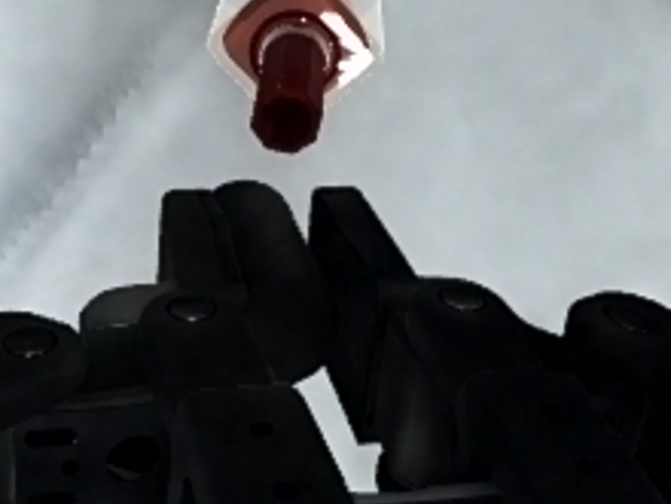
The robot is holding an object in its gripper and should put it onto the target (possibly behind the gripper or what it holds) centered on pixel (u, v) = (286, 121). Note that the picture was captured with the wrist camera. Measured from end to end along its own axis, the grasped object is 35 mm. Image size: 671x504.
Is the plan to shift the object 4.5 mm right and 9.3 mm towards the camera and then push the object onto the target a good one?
No. Swing the object's rear end 13.7° left and 6.9° away from the camera, pivoting on its leading end. Then make that move, and slide it straight on.

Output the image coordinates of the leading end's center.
(240, 228)

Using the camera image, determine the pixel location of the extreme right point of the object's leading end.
(291, 231)

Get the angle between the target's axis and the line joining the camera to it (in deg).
24.6°

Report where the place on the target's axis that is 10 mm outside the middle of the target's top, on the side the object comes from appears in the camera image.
(282, 146)

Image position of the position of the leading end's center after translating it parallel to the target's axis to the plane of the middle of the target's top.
(252, 165)

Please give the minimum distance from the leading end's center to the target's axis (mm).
10.3 mm
